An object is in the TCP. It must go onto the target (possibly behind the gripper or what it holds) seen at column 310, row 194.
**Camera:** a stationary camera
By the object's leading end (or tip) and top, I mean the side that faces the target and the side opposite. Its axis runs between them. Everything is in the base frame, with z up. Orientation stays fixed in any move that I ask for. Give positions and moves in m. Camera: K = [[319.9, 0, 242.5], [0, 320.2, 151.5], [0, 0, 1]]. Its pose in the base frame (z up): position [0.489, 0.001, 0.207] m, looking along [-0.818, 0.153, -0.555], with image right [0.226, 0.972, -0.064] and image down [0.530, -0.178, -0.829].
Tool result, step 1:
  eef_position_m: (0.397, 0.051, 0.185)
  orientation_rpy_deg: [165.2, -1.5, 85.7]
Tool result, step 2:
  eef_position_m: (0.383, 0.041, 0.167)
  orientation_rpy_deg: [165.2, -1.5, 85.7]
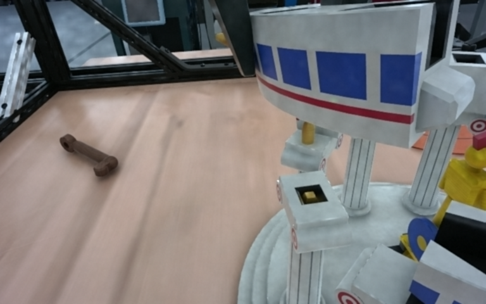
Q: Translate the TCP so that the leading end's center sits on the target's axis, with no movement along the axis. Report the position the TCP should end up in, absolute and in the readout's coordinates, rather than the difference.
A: (0.385, 0.041, 0.167)
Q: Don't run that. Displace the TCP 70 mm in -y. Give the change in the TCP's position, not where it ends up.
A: (0.000, -0.070, 0.000)
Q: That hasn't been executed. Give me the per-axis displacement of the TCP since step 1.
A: (-0.014, -0.010, -0.018)
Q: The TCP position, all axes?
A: (0.383, 0.041, 0.167)
